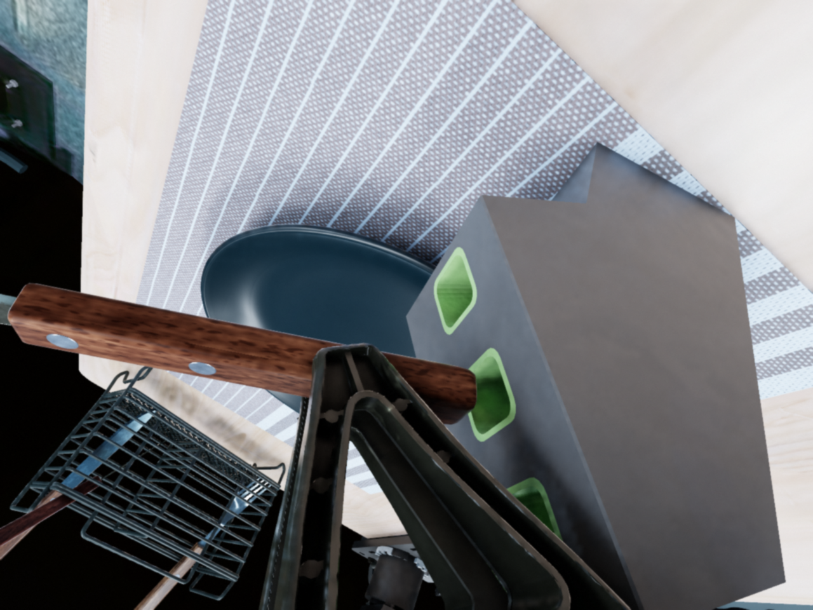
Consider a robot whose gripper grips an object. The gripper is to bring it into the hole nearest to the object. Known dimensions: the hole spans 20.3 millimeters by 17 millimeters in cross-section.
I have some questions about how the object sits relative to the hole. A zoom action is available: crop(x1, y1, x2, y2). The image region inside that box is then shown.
crop(410, 300, 600, 490)
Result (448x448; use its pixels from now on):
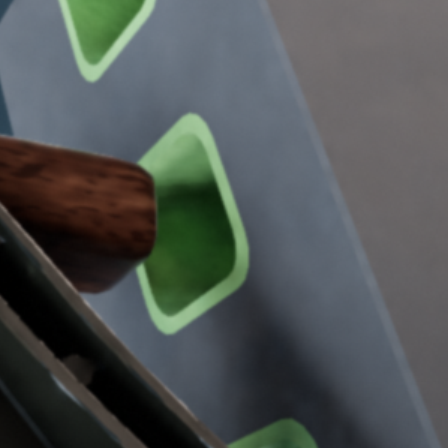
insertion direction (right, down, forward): [0.92, -0.01, 0.38]
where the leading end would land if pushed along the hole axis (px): x=210, y=225
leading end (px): x=134, y=233
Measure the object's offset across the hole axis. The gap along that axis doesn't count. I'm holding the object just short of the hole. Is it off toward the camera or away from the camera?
It's off toward the camera.
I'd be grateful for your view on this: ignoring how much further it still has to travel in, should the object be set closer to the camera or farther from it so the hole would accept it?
farther
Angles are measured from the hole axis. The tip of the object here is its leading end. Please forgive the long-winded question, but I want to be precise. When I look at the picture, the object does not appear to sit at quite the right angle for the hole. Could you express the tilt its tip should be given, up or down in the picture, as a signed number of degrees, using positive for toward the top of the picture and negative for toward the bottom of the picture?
+15°
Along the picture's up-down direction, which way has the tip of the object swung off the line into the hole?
Downward
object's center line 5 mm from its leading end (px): x=90, y=225
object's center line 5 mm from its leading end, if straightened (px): x=92, y=237
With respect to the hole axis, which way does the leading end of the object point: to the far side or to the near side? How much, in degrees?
near side, 6 degrees
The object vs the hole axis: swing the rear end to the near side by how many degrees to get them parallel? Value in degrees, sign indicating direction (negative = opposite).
6
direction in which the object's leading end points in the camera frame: [0.95, 0.22, 0.23]
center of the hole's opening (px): x=178, y=226
